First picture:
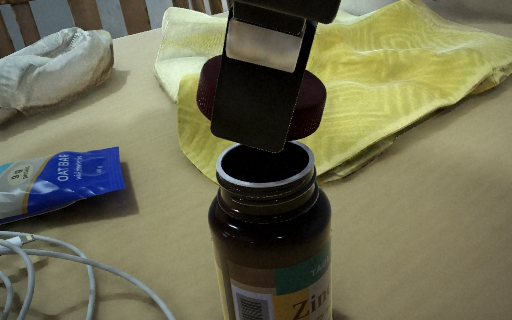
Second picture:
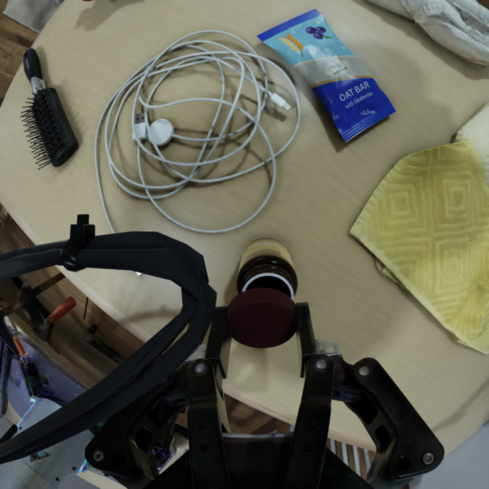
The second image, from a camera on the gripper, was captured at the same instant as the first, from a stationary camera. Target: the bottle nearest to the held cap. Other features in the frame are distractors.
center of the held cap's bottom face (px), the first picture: (258, 107)
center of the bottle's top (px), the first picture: (265, 158)
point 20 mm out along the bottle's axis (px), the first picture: (260, 107)
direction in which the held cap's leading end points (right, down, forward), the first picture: [-0.19, 0.82, 0.55]
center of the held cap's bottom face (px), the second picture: (262, 314)
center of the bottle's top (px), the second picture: (267, 297)
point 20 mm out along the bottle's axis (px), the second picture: (268, 312)
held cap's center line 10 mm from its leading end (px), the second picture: (261, 326)
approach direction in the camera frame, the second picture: [0.07, -0.23, 0.97]
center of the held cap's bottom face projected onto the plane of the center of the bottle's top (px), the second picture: (262, 298)
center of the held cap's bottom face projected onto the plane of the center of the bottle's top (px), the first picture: (263, 164)
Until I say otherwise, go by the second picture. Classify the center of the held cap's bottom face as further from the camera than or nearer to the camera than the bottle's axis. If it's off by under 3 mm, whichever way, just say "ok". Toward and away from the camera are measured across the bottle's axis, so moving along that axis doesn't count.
ok
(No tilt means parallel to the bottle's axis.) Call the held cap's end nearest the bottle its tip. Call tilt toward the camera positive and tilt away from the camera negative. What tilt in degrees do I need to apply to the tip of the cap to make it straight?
-16°
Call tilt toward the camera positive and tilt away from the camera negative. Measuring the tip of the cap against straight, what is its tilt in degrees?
+16°
